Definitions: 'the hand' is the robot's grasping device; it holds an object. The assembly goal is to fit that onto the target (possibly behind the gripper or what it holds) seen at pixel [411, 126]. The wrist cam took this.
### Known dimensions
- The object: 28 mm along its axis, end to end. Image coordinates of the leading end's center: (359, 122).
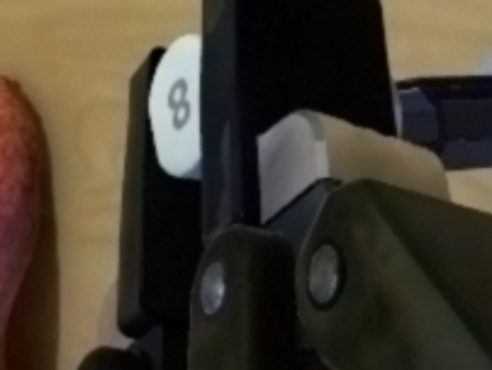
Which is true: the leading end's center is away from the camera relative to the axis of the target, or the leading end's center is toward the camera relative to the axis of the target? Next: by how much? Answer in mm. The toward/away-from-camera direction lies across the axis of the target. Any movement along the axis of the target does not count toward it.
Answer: 1.5 mm away
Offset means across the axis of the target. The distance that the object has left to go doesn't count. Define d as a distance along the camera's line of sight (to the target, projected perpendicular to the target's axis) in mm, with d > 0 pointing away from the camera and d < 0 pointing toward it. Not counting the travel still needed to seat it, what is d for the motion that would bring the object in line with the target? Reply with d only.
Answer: -1.5
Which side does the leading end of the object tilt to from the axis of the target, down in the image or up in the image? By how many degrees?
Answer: 7 degrees down
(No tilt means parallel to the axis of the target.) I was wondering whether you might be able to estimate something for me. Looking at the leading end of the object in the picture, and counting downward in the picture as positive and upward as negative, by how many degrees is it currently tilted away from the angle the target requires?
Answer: +7°
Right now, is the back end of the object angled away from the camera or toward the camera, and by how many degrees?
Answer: Away from the camera, 3 degrees
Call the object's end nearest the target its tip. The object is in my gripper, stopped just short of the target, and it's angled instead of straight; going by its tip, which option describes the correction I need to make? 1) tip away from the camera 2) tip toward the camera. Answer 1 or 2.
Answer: 1
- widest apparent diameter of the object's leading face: 136 px
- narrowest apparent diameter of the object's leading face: 83 px
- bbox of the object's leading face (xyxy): [319, 55, 402, 191]
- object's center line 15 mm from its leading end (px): (265, 112)
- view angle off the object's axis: 52 degrees
